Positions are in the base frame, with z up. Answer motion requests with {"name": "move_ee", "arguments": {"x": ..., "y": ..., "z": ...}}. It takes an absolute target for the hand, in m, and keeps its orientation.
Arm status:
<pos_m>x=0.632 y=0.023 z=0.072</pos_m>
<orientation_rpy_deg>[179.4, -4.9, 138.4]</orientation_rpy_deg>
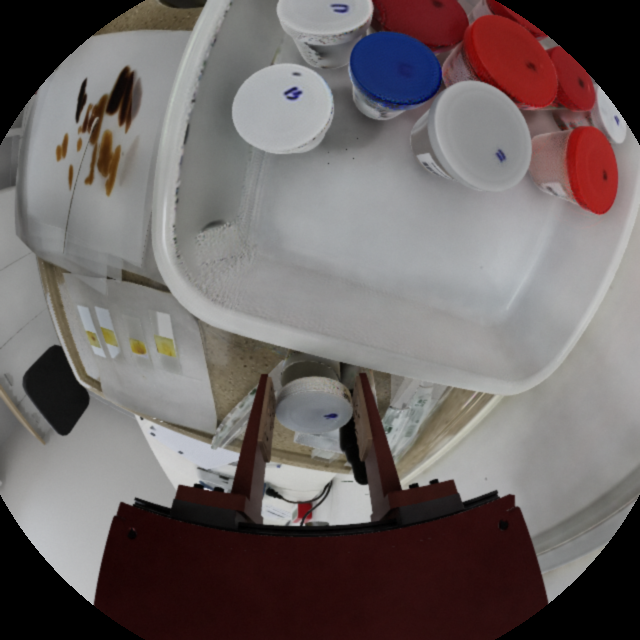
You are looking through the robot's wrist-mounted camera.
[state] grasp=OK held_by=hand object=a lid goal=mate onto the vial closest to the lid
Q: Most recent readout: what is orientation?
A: [179.4, -4.9, 138.4]
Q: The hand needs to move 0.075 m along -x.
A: {"name": "move_ee", "arguments": {"x": 0.557, "y": 0.023, "z": 0.072}}
